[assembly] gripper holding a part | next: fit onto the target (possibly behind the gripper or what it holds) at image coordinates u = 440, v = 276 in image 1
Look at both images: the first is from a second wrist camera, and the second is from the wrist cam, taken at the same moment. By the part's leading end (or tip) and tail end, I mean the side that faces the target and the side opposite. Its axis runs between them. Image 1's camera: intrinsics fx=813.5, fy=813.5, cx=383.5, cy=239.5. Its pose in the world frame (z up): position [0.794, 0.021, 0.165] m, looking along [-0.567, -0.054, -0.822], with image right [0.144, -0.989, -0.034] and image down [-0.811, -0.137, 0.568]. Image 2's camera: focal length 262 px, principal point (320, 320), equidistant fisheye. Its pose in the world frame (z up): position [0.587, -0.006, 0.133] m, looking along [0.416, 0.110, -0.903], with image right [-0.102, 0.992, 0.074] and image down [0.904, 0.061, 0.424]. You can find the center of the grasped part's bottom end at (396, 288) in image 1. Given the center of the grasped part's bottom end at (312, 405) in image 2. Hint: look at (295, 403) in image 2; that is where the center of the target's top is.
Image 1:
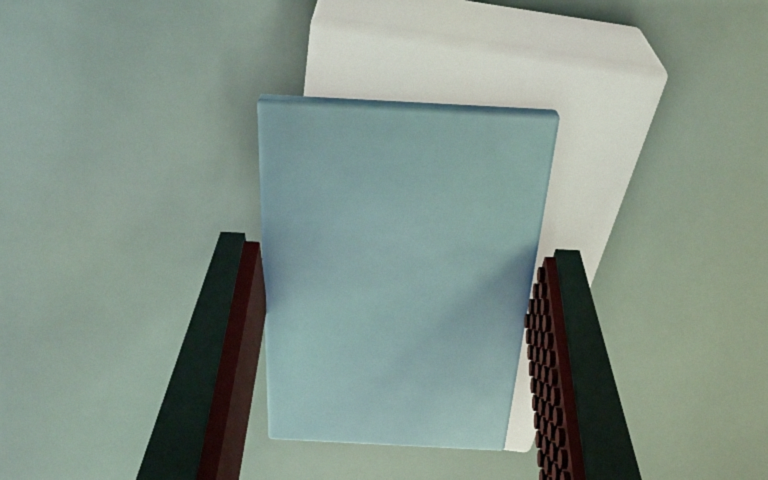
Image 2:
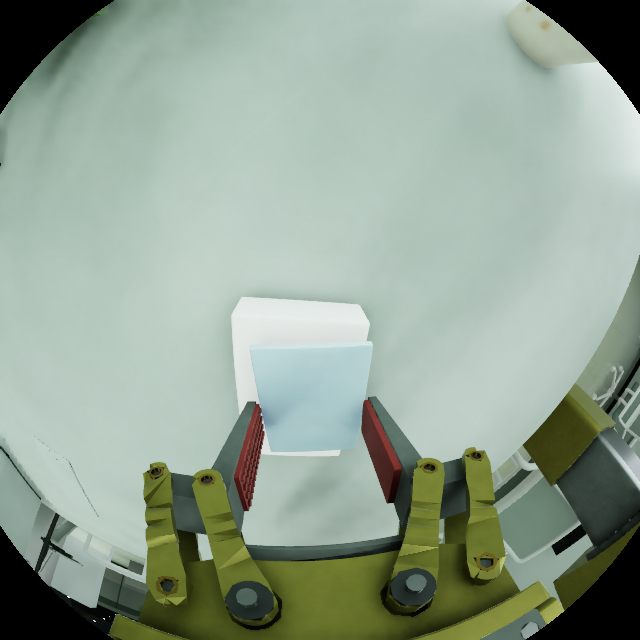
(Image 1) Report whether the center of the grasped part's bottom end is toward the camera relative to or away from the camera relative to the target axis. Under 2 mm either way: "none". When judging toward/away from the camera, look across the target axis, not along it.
none
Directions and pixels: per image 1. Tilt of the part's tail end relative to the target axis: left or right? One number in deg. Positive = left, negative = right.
-1
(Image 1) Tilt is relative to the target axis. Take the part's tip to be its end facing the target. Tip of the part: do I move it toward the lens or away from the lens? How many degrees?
Toward the lens, 4°
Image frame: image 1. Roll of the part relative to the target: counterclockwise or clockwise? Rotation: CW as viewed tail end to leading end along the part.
Counterclockwise
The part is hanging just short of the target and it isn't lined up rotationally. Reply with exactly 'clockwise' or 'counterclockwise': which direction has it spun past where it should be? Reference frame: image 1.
counterclockwise
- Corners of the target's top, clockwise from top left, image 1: (309, 17), (673, 72), (530, 456), (271, 424)
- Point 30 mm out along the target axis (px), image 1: (443, 374)
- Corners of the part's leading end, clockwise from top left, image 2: (250, 343), (371, 340), (354, 444), (271, 448)
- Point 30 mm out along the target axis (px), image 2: (295, 445)
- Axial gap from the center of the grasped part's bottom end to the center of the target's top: 4 mm
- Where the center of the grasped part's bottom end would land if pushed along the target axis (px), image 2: (311, 401)
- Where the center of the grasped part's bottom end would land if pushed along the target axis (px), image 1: (396, 278)
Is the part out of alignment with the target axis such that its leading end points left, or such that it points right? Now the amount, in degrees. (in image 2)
0 degrees
